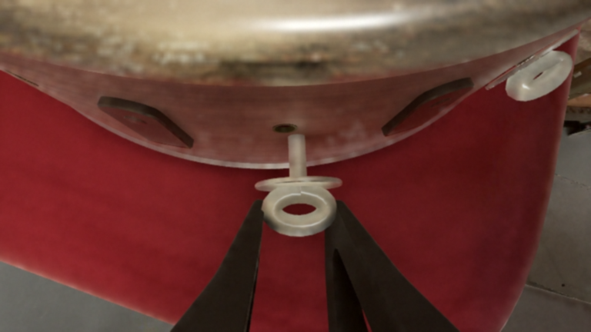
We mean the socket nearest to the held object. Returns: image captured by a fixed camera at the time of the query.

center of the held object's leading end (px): x=296, y=136
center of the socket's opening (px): x=284, y=129
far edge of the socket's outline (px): x=285, y=132
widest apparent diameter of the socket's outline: 20 px
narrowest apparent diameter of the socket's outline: 6 px
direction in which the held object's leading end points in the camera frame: [-0.04, -0.98, 0.19]
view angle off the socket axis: 71°
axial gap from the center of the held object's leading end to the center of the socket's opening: 1.3 mm
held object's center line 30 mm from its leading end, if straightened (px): x=302, y=230
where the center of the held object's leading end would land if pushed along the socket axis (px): x=296, y=132
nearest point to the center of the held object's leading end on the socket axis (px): x=285, y=133
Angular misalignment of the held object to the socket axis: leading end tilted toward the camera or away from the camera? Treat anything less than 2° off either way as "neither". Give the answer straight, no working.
neither
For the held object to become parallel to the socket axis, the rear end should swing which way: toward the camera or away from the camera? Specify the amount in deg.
away, 1°
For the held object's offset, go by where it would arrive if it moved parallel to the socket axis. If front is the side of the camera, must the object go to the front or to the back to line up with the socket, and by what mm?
To the front, 4.2 mm.
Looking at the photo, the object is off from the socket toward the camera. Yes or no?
No
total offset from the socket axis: 5.5 mm
